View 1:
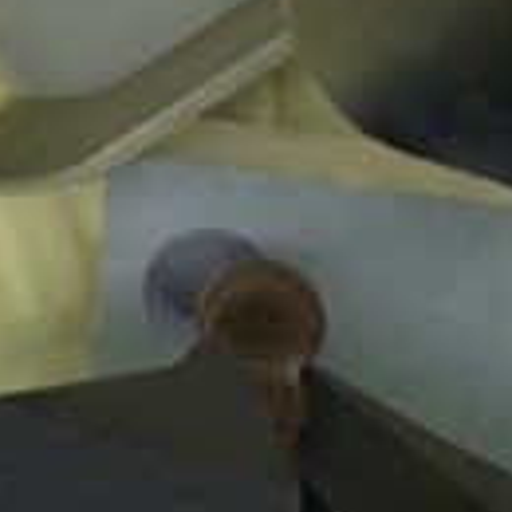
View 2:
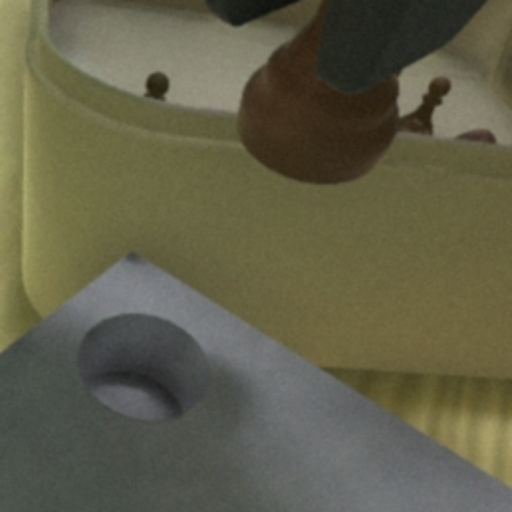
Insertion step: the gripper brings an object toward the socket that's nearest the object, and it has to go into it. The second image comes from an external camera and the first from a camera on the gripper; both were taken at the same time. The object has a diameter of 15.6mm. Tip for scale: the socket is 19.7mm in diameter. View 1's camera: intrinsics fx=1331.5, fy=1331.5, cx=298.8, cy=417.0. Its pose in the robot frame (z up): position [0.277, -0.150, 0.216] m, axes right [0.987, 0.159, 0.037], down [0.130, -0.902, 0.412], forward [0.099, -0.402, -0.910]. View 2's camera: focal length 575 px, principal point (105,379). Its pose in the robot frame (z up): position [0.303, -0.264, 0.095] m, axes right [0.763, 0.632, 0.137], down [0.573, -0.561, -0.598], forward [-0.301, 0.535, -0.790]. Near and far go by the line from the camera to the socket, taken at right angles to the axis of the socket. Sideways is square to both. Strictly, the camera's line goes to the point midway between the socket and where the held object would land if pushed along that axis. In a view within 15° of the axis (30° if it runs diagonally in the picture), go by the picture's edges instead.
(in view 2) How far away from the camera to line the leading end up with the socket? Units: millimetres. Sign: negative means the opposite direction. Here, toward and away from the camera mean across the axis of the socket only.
-8
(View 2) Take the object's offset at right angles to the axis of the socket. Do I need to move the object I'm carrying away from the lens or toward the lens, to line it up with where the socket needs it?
I need to move it toward the lens.
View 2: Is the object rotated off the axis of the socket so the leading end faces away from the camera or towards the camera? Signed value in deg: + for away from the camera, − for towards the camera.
8
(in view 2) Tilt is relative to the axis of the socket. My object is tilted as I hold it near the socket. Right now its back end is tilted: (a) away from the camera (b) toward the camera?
b
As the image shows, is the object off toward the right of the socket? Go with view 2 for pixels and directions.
Yes
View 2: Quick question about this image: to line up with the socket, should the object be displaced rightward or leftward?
It should be displaced leftward.
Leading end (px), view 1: (261,315)
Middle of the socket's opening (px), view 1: (210,293)
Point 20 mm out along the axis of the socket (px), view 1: (206,342)
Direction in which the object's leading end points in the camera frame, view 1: [-0.02, -0.53, 0.84]
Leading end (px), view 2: (307,136)
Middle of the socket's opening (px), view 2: (144,363)
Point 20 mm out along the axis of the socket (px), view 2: (176,258)
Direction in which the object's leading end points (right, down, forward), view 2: [-0.06, 0.51, 0.86]
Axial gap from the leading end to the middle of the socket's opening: 35 mm
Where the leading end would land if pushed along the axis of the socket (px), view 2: (213,347)
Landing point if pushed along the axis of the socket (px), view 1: (258,232)
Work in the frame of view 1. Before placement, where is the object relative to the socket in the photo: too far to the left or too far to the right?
It's too far to the right.
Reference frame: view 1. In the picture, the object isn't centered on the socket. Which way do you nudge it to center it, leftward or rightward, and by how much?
Leftward, 7 mm
